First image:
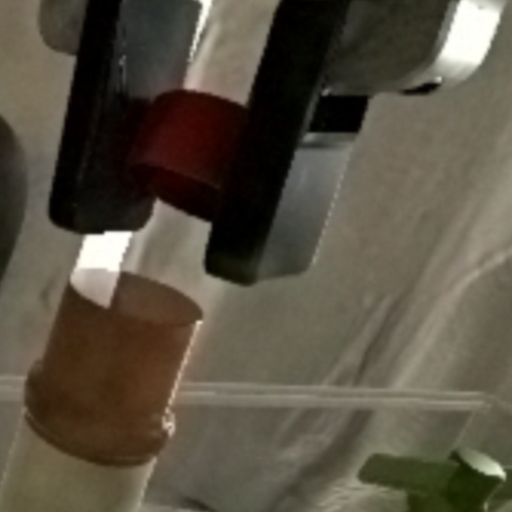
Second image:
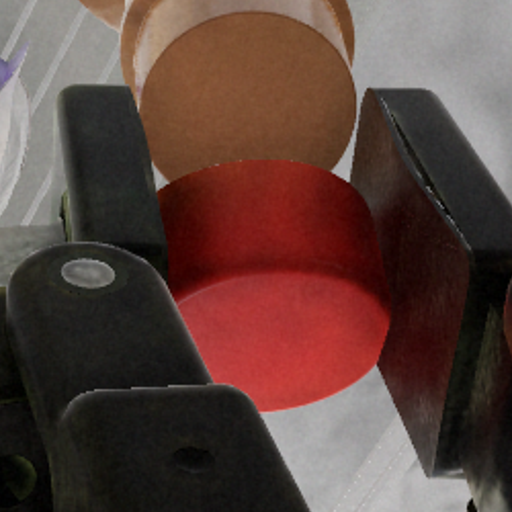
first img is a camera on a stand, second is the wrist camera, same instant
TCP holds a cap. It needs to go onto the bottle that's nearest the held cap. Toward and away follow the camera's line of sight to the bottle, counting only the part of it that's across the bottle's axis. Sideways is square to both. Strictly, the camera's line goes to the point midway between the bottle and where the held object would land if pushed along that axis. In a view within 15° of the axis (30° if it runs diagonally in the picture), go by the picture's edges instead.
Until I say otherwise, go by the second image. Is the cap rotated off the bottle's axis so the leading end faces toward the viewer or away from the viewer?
toward
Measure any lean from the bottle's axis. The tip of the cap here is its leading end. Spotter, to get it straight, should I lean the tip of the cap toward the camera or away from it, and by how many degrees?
Away from the camera, 25°
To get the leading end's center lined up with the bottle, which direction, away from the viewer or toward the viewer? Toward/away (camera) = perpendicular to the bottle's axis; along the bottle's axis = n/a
toward
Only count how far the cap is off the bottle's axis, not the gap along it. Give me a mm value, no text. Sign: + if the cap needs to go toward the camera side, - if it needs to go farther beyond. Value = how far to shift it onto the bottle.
7
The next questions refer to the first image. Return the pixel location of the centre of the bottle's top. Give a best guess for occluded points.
(135, 294)
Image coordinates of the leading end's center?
(194, 198)
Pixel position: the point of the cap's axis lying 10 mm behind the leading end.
(224, 140)
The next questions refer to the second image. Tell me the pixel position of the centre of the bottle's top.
(246, 114)
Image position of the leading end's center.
(244, 242)
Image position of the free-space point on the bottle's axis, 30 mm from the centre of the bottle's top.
(263, 245)
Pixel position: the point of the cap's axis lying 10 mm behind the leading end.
(254, 326)
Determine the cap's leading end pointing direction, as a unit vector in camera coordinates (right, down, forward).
[0.03, -0.79, 0.62]
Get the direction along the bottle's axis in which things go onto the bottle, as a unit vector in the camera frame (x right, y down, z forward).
[0.13, -0.45, 0.88]
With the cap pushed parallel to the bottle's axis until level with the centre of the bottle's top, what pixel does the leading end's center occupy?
(237, 172)
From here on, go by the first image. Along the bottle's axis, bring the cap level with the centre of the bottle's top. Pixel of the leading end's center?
(160, 291)
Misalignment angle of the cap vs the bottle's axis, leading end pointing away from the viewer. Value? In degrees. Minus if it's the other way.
-24
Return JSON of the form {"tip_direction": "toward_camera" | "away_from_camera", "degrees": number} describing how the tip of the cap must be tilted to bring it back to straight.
{"tip_direction": "away_from_camera", "degrees": 24}
